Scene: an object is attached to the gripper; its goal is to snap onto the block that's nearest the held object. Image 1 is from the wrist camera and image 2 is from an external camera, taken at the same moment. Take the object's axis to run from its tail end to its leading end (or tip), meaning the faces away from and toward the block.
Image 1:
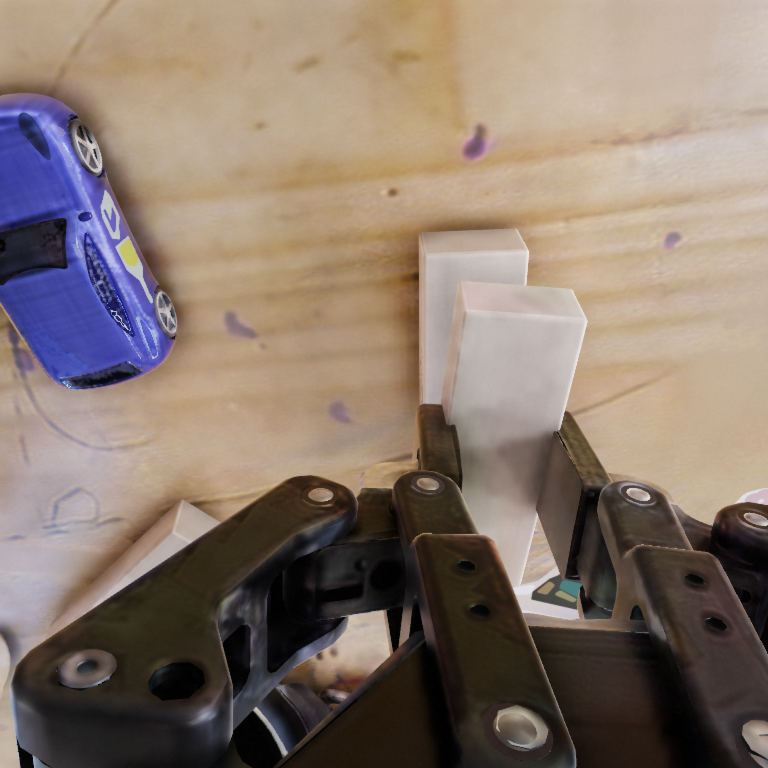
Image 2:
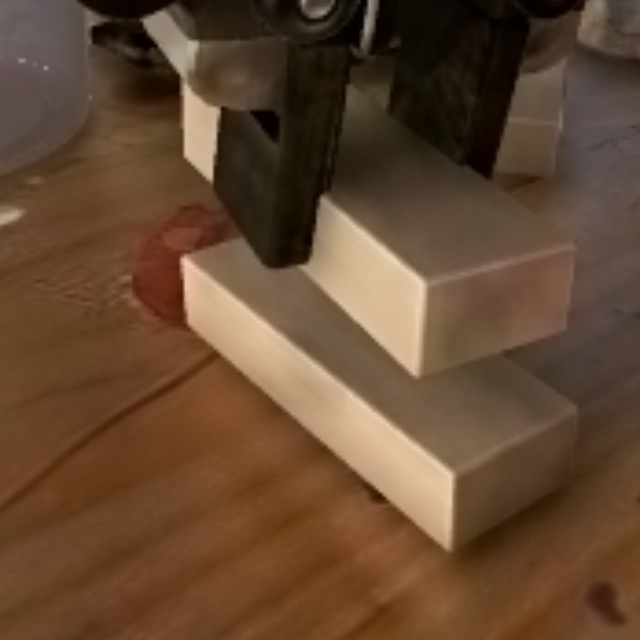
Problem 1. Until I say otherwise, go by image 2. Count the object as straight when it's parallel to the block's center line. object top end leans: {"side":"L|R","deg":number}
{"side":"R","deg":2}
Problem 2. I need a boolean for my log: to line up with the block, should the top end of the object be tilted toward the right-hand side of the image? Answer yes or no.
no
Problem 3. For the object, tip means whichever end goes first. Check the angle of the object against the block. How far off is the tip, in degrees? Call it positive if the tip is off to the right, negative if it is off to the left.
-2°
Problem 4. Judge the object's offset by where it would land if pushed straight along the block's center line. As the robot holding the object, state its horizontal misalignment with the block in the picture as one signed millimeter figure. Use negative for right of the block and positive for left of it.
+1.3 mm
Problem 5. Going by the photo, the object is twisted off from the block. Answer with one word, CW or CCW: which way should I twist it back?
CCW
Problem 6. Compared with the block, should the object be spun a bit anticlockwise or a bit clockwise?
anticlockwise
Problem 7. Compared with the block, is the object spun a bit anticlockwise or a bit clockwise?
clockwise
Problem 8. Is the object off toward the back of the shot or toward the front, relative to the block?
Toward the front
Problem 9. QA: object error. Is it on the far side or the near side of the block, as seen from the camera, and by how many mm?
Near side, 1.1 mm
